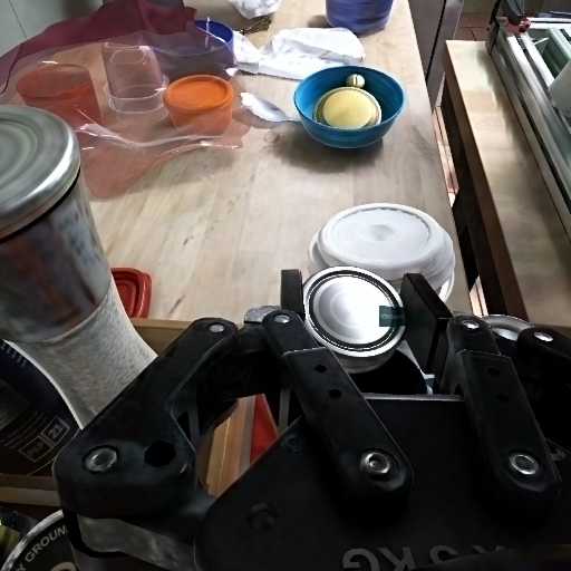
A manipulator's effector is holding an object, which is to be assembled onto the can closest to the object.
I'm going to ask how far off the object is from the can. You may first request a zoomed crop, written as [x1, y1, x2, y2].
[200, 260, 510, 570]
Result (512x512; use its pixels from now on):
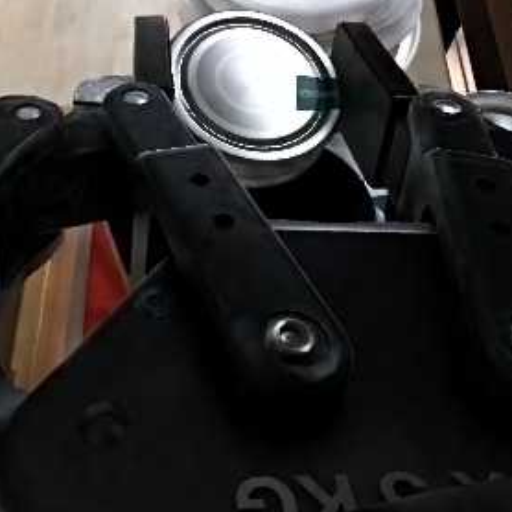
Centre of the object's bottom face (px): (240, 109)
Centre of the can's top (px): (292, 209)
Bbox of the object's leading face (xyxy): [154, 39, 326, 190]
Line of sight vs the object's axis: 34 degrees
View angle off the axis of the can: 27 degrees
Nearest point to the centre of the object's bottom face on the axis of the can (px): (296, 197)
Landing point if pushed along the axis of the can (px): (238, 122)
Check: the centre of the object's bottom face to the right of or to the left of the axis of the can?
Left
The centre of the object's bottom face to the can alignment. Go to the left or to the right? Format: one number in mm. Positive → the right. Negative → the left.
+17.2
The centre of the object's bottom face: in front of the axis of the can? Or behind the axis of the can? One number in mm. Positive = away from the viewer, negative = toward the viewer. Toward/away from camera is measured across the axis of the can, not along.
+19.2
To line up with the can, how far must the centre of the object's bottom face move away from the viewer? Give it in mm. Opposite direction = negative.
-19.2
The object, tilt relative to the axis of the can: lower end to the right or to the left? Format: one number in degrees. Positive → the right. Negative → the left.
-7
